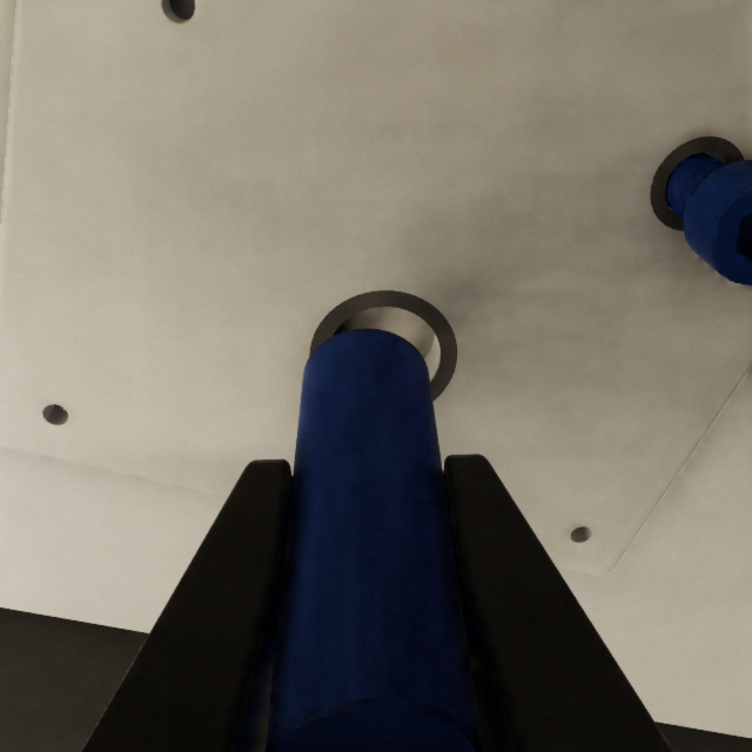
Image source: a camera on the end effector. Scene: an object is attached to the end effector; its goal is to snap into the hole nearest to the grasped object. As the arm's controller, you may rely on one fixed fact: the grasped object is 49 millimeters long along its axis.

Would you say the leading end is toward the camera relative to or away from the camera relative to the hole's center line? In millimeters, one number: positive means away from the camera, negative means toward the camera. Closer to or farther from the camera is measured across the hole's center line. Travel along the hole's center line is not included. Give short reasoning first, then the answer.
Leading end at (366, 379), hole at (383, 358)
Gap along the axis ≈ 13.4 mm
Pushed straight in, it lands at (363, 332)
Its miss has a component of 27.8 px toward the camera
Scale that way ≈ 5.93 px/mm
Offset = 27.8 / 5.93 = 4.7 mm
Answer: -4.7

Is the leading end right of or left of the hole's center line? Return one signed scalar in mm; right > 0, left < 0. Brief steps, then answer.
Leading end at (366, 379), hole at (383, 358)
Gap along the axis ≈ 13.4 mm
Pushed straight in, it lands at (363, 332)
Its miss has a component of 18.3 px left
Scale that way ≈ 6.74 px/mm
Offset = 18.3 / 6.74 = 2.7 mm
Answer: -2.7

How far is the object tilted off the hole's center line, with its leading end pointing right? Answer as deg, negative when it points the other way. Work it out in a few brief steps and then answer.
Leading end at (366, 379)
30 mm back along its center line: (369, 562)
If it were straight, that would be at (376, 543)
The difference has a component of 9.0 px left
At about 10.45 px/mm, that's 9.0 / 10.45 = 0.9 mm
Its rear end leans asin(0.9 / 30) = 2° that way, so its leading end points right
Answer: 2

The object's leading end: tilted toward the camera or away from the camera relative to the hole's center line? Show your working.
Leading end at (366, 379)
30 mm back along its center line: (369, 562)
If it were straight, that would be at (376, 543)
The difference has a component of 19.4 px away from the camera
At about 7.64 px/mm, that's 19.4 / 7.64 = 2.5 mm
Its rear end leans asin(2.5 / 30) = 5° that way, so its leading end points toward the camera
Answer: toward

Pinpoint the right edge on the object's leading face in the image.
(428, 375)

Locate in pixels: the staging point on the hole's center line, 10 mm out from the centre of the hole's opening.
(387, 394)

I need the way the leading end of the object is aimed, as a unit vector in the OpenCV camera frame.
[-0.02, -0.59, 0.81]

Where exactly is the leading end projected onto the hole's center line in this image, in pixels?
(389, 407)
